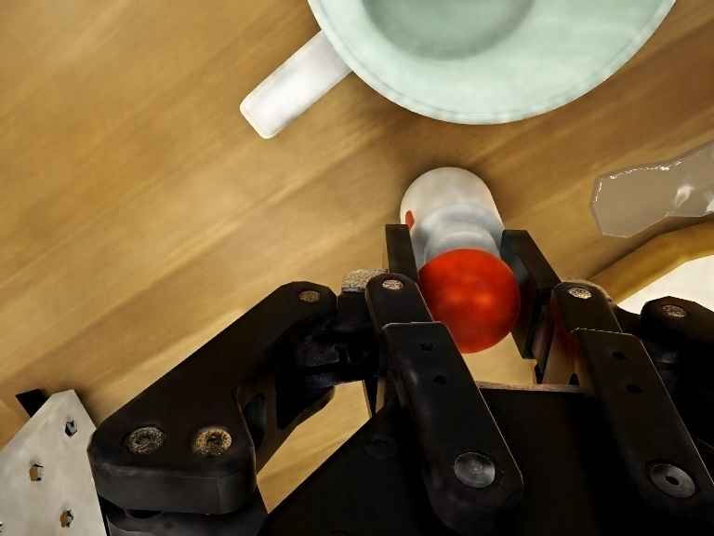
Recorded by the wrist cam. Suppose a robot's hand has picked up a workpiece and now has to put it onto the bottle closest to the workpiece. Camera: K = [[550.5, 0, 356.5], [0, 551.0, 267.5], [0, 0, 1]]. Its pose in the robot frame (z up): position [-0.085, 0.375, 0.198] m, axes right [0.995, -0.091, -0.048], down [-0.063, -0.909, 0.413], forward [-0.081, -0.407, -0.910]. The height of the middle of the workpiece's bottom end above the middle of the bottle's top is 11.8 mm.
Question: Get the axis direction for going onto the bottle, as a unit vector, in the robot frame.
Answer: [0.00, 0.00, -1.00]
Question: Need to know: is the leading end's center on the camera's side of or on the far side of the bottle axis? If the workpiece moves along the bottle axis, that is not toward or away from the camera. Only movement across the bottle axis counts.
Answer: Far side
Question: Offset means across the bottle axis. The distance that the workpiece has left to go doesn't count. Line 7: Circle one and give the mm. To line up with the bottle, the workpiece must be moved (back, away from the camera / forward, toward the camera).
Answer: Forward, toward the camera, 3 mm
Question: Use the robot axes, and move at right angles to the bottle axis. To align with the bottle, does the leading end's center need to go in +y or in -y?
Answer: +y
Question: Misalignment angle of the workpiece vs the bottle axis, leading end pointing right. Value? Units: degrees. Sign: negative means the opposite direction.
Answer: -1
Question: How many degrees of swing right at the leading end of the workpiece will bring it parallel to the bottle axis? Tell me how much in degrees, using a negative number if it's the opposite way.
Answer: +1
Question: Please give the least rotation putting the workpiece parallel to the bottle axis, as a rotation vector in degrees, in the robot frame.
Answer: [-3, -2, 0]
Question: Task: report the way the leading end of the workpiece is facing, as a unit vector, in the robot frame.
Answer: [-0.04, 0.05, -1.00]
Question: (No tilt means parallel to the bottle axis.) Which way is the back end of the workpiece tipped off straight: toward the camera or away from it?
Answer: The back end is tipped away from the camera.
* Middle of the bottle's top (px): (463, 267)
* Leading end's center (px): (462, 296)
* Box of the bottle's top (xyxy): [425, 231, 502, 301]
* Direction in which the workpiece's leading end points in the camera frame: [0.01, -0.45, 0.89]
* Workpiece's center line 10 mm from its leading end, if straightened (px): (467, 314)
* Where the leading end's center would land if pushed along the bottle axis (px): (457, 278)
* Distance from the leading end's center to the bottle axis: 4 mm
